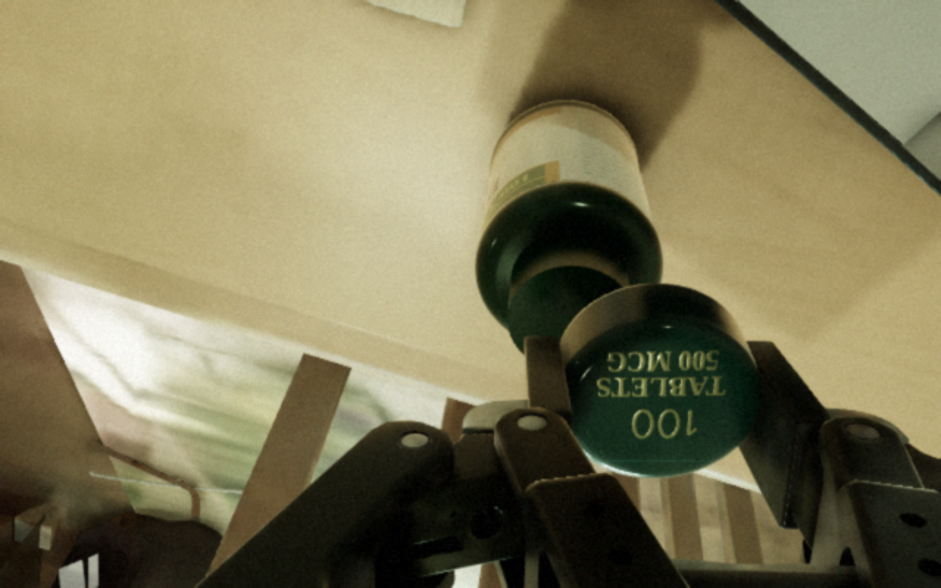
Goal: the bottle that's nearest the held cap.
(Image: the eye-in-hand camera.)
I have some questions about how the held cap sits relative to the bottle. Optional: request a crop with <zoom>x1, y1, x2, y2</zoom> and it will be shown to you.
<zoom>380, 98, 870, 588</zoom>
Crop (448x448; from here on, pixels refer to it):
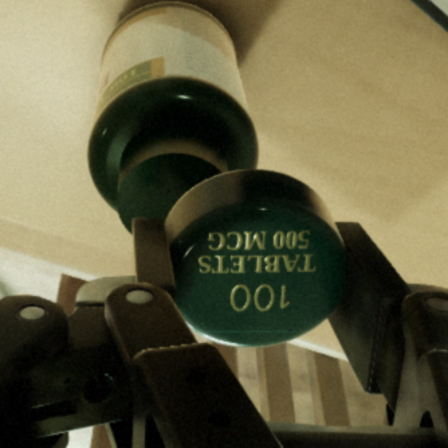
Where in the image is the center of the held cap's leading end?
(246, 240)
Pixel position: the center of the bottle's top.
(174, 203)
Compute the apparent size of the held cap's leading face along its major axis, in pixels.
173 px
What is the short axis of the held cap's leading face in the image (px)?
137 px
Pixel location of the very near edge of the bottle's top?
(167, 152)
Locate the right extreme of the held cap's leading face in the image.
(334, 231)
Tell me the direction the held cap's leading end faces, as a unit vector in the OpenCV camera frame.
[0.08, -0.52, 0.85]
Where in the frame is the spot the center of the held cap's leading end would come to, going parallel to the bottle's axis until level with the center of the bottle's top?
(236, 186)
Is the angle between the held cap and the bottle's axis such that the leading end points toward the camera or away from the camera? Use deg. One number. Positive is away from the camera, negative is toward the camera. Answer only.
-1
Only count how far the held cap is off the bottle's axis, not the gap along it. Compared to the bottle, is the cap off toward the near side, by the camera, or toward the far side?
Toward the near side, 3.1 mm.
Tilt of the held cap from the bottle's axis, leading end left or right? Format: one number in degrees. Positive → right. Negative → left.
0
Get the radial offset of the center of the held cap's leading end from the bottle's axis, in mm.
16.7 mm
